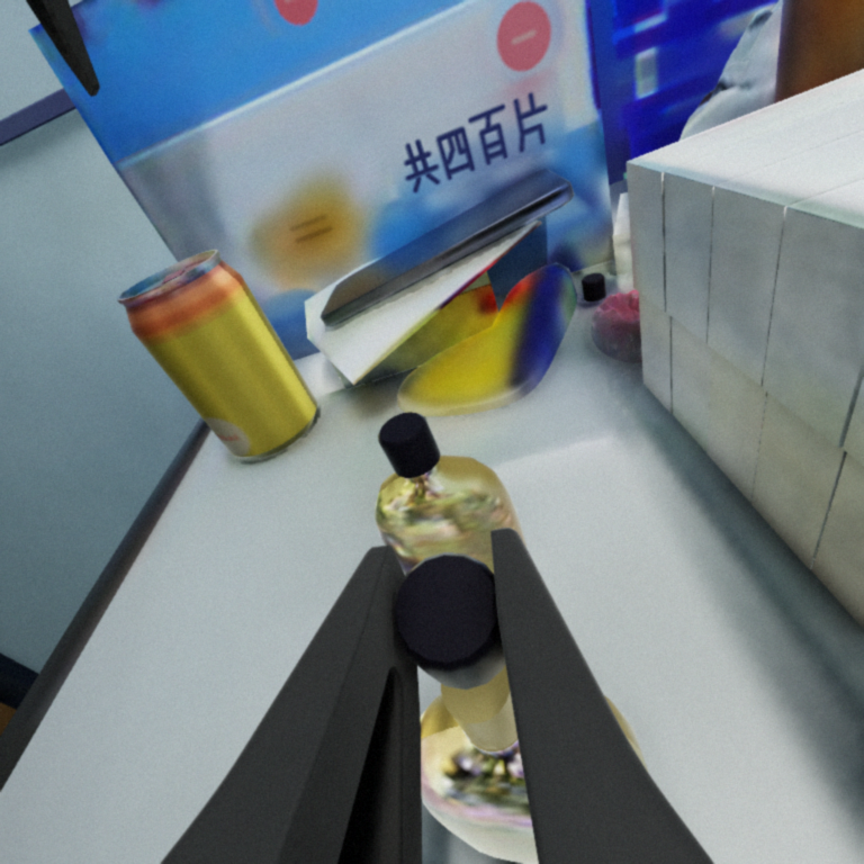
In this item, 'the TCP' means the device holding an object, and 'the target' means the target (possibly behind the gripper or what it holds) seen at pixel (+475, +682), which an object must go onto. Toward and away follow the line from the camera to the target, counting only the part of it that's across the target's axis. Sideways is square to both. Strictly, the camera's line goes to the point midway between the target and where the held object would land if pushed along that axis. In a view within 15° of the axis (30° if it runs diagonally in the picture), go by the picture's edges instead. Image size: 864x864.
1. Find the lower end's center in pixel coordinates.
(463, 633)
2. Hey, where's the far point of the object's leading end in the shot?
(437, 591)
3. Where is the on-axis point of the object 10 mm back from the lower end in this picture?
(451, 614)
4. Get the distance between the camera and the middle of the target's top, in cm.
8.4 cm
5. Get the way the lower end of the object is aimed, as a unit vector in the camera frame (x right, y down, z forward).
[0.21, 0.59, 0.78]
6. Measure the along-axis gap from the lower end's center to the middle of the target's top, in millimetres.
10.1
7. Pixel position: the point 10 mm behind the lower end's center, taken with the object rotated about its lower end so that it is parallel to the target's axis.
(442, 597)
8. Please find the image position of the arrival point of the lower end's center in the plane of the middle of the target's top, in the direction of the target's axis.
(481, 663)
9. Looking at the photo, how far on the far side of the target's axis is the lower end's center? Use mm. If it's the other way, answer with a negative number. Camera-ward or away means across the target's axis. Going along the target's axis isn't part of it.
1.9
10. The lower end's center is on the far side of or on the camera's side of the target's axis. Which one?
Far side
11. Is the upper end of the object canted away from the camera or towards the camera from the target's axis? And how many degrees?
16° towards
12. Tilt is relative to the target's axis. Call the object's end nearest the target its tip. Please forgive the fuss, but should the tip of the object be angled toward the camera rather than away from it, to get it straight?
Yes
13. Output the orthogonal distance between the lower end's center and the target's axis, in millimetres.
3.1
